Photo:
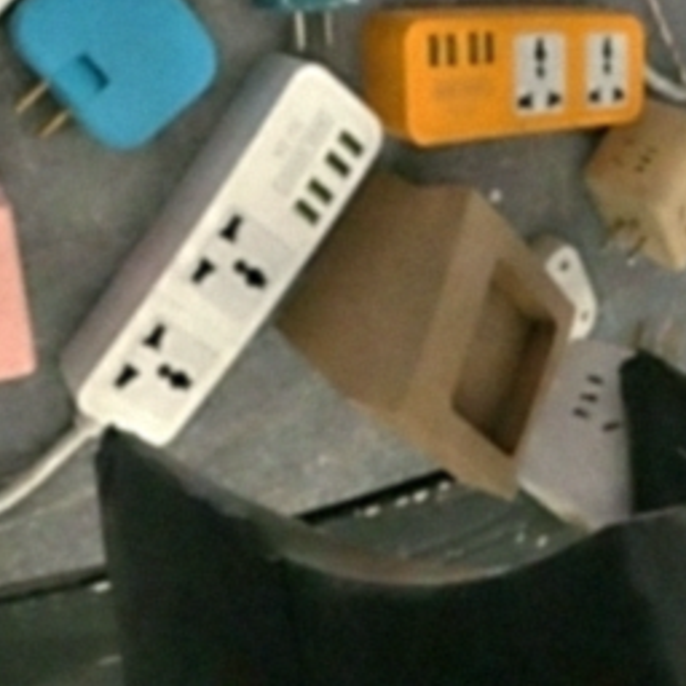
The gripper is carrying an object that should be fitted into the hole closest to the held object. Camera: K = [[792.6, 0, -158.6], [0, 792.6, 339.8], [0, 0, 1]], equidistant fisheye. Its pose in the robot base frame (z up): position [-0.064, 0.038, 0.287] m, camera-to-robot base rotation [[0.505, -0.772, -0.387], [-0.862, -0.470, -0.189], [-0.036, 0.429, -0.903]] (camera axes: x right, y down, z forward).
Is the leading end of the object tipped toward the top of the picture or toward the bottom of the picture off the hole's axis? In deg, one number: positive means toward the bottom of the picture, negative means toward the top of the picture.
-4.2
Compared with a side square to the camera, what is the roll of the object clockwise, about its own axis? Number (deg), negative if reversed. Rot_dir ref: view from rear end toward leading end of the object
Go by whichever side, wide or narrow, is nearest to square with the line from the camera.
11.1
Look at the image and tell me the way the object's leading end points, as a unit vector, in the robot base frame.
[-0.28, 0.00, -0.96]
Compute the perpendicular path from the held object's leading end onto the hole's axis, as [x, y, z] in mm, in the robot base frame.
[12.4, 21.7, -4.7]
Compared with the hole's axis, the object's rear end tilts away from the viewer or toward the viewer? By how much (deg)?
1.5 degrees toward
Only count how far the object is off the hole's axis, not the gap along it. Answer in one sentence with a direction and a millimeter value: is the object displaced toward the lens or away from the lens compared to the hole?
It is displaced 15.9 mm away from the lens.
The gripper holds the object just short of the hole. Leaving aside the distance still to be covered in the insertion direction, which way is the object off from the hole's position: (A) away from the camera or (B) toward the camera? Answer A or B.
A
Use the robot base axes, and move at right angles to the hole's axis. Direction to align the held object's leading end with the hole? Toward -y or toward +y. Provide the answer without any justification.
+y
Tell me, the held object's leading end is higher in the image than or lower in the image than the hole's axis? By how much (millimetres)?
19.8 mm lower
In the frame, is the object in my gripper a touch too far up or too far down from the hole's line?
down
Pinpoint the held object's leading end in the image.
(563, 427)
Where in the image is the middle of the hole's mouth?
(508, 361)
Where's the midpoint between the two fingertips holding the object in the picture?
(636, 414)
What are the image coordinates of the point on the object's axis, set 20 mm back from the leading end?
(601, 442)
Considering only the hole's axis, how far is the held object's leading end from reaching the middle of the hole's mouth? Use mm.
24.2 mm
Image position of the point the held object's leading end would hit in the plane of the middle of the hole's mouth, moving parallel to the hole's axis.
(517, 415)
